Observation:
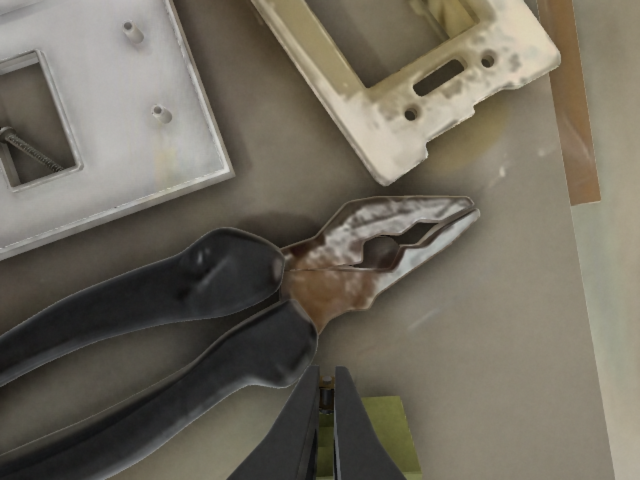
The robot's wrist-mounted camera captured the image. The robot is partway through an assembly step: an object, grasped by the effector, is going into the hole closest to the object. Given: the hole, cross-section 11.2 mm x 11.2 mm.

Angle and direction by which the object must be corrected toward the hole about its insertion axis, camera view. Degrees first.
10° counterclockwise
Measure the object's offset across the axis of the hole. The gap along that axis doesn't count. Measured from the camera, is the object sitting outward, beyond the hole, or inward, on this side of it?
Inward
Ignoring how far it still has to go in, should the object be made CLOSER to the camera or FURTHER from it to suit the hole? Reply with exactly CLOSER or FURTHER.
FURTHER
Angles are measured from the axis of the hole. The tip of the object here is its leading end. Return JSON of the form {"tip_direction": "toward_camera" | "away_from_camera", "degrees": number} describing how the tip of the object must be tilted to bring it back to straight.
{"tip_direction": "away_from_camera", "degrees": 13}
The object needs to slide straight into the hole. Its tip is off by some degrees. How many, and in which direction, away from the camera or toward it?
13 degrees, toward the camera.
